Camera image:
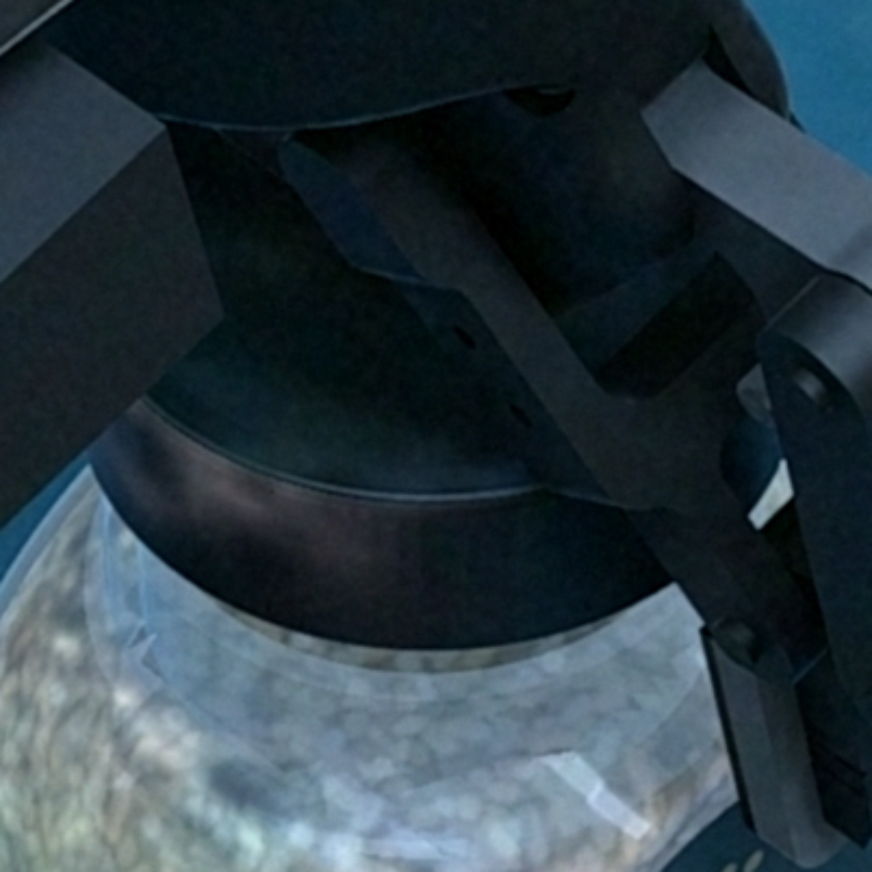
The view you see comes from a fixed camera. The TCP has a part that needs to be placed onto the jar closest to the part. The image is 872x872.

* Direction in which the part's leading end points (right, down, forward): [0.04, 0.65, 0.76]
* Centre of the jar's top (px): [428, 432]
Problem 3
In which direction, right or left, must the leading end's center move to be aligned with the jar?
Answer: Left
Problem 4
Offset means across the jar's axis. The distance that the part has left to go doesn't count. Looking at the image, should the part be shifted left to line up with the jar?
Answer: Yes
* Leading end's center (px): [437, 383]
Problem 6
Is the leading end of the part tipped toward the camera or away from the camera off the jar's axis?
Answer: Toward
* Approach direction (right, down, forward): [0.03, 0.59, 0.81]
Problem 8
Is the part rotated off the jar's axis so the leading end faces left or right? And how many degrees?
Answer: 0.5 degrees right
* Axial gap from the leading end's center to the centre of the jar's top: 6 mm
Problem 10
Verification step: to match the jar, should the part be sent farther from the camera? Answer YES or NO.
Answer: NO
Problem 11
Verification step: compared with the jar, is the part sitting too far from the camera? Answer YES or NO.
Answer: YES
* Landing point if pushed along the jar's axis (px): [437, 422]
